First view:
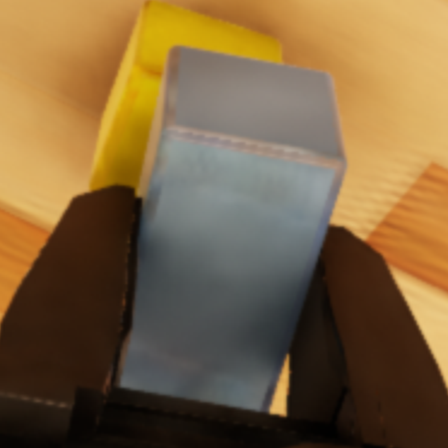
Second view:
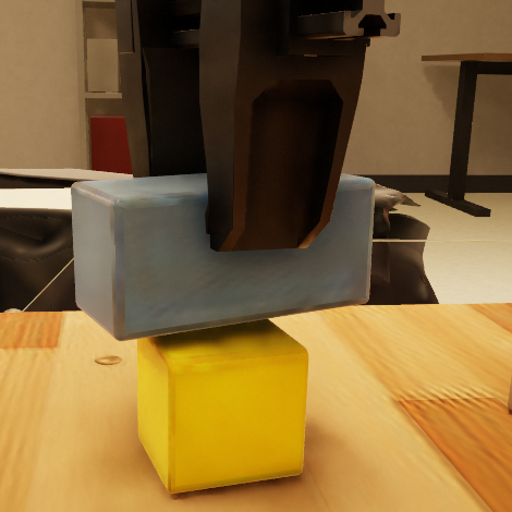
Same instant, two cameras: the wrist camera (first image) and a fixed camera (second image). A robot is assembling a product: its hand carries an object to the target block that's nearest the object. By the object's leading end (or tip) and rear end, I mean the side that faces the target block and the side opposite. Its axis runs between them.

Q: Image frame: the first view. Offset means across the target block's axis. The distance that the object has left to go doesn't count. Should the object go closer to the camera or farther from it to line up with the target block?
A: Closer
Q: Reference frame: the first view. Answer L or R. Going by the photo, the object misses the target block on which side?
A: R
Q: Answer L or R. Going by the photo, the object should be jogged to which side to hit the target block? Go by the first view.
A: L
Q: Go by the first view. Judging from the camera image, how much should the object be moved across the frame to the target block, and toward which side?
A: 6.5 mm toward the left
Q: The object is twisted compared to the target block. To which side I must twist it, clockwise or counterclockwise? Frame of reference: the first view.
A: Clockwise
